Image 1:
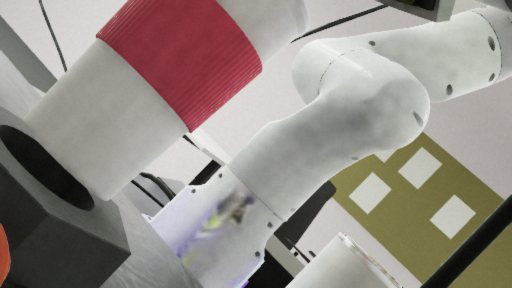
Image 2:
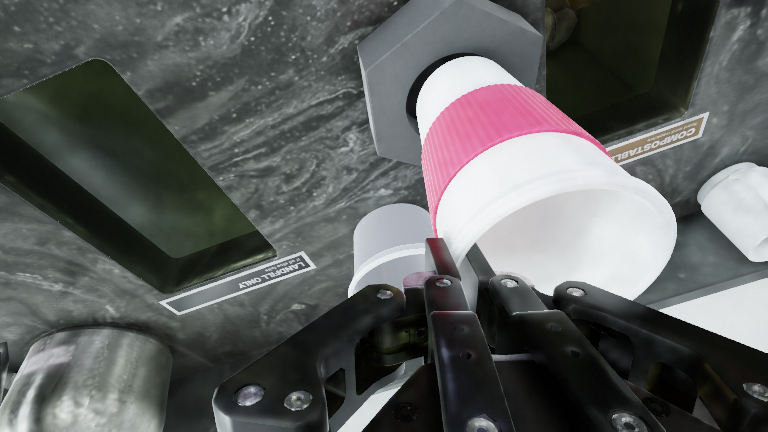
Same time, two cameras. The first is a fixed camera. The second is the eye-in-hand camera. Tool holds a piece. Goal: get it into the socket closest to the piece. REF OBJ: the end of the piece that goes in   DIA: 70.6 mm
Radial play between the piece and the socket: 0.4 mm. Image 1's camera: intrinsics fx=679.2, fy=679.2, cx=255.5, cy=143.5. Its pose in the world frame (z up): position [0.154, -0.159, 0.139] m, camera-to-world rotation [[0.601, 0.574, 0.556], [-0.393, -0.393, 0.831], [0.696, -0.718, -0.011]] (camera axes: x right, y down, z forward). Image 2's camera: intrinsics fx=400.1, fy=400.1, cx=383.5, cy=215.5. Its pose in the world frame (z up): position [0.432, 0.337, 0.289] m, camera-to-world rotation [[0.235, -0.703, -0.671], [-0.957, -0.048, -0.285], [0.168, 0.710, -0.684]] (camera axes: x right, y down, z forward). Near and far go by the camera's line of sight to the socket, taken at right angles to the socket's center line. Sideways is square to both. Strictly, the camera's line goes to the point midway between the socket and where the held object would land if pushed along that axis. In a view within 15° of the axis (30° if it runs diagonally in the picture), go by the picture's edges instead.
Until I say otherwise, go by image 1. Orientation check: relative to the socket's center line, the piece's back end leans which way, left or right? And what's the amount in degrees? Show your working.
Leading end at [64, 161]
50 mm back along its center line: [126, 101]
If it were straight, that would be at [124, 99]
The difference has a component of 3.4 px right
At about 1.74 px/mm, that's 3.4 / 1.74 = 2.0 mm
Its back end leans asin(2.0 / 50) = 2° that way, so its leading end points left
Answer: 2° right
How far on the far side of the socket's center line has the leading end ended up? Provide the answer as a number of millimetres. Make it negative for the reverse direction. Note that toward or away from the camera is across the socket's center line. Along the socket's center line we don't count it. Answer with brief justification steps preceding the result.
Image 1: leading end at [64, 161], socket at [48, 167]
Image 2: leading end at [463, 104], socket at [454, 101]
Let g be the gap along the axis, d the offset away from image 1's camera, and s the offset to the right in image 1
s ≈ 4.4 mm
In image 1 it looks 8.7 mm out along the axis: 0.97 g + 0.24 d = 8.7
In image 2 it looks 5.0 mm out along the axis: 0.58 g - 0.76 d - 0.3 s = 5.0
Solving: g = 9.3 mm, d = -1.2 mm
Answer: -1.2
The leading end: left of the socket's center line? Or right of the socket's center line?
Right
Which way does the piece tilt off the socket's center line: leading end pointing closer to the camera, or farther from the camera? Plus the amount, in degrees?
8° closer
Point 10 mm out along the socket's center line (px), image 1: [59, 155]
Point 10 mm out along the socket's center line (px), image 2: [458, 108]
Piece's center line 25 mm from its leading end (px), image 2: [472, 120]
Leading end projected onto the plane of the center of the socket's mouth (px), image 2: [459, 97]
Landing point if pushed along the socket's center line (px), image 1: [53, 173]
